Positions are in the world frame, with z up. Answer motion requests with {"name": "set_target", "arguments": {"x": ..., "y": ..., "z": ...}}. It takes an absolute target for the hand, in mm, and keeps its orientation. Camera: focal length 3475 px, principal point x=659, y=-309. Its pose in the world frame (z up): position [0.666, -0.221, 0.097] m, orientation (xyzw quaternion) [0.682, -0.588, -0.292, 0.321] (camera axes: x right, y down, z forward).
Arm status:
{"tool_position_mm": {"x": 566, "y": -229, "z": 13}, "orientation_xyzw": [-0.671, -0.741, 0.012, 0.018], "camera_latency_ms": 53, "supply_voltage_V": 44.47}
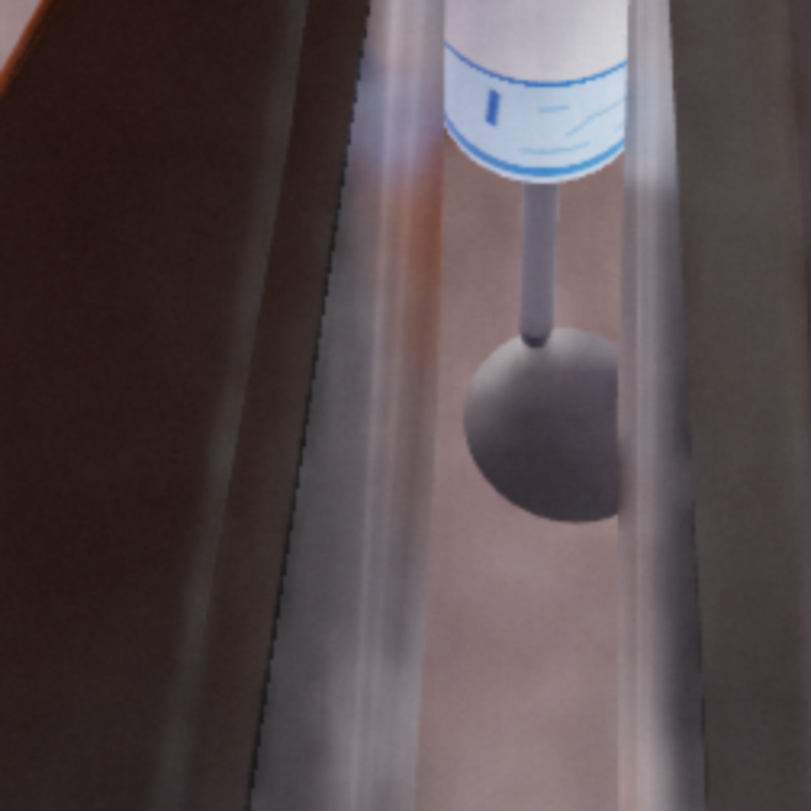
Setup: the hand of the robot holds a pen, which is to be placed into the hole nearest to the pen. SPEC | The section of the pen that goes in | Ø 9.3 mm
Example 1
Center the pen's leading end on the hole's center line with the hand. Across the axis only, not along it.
{"name": "set_target", "arguments": {"x": 566, "y": -233, "z": 10}}
